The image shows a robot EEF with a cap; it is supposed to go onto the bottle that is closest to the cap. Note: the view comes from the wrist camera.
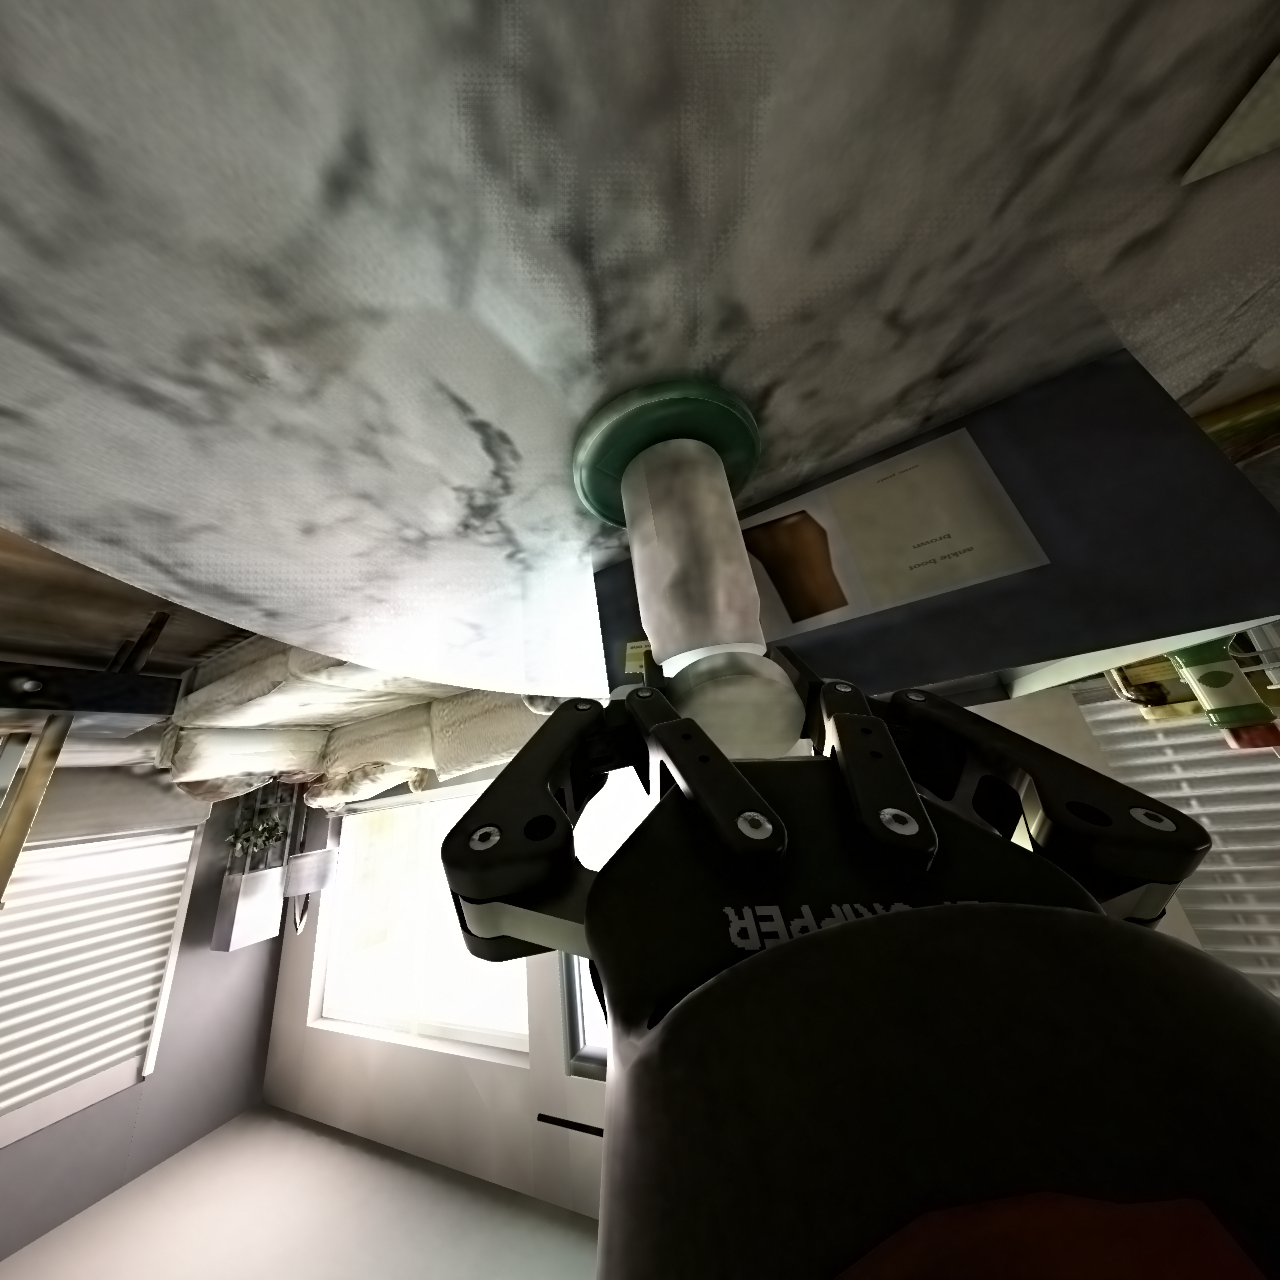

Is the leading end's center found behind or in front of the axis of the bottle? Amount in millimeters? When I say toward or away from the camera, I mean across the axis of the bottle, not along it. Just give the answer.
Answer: in front, 0.4 mm
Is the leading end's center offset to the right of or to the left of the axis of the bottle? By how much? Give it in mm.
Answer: right, 2.3 mm
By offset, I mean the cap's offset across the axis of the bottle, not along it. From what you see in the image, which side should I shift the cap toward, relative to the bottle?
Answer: The left
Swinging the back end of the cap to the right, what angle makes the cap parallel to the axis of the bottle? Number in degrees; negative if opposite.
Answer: -3
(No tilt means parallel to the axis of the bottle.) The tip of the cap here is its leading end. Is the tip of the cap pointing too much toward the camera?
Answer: No
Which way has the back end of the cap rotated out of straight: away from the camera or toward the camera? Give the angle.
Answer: Toward the camera, 38°
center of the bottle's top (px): (710, 662)
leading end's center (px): (725, 705)
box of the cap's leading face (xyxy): [659, 651, 793, 750]
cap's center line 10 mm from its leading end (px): (731, 725)
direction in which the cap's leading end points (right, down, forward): [-0.02, -0.55, 0.84]
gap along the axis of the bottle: 17.6 mm
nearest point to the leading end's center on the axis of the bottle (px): (719, 706)
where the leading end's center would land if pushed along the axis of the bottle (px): (716, 660)
